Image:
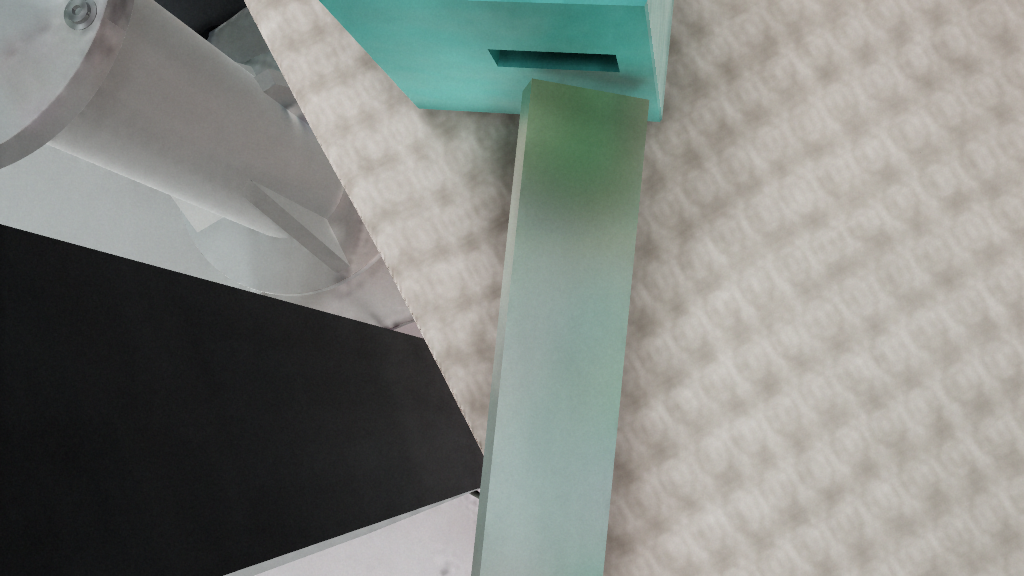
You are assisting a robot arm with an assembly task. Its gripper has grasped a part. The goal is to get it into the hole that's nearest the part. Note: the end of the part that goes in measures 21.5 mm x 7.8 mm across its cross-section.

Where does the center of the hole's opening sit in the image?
[554, 60]
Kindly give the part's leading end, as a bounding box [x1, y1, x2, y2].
[522, 78, 649, 109]
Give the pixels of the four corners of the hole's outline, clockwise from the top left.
[487, 49], [615, 54], [619, 72], [497, 66]
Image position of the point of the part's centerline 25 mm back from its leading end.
[571, 232]
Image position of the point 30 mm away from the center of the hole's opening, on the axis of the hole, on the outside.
[535, 228]
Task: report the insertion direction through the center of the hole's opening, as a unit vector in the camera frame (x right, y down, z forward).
[0.11, -0.99, 0.11]
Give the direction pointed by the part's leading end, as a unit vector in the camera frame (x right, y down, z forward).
[0.11, -0.99, 0.10]
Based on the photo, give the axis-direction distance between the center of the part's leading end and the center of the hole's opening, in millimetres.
4.2 mm
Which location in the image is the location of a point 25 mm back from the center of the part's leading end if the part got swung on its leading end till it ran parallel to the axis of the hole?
[570, 232]
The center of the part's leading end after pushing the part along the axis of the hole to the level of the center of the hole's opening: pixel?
[588, 71]
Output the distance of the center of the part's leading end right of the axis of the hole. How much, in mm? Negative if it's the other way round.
6.1
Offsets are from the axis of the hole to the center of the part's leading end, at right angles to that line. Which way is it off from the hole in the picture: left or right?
Right
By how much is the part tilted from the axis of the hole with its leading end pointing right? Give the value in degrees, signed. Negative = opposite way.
0
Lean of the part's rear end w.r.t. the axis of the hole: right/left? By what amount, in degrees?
0°
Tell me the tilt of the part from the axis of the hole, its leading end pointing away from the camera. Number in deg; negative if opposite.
0
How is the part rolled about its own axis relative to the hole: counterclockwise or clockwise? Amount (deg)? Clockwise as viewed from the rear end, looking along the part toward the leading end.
Clockwise, 23°
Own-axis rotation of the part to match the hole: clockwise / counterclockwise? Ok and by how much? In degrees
Counterclockwise, 23°
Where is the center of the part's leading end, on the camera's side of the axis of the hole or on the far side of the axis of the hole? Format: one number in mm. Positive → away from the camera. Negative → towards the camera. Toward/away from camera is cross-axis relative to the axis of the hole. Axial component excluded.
3.9
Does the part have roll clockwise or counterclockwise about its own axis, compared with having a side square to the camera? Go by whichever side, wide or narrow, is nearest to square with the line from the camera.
Clockwise
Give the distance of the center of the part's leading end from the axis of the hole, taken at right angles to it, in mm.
7.3 mm
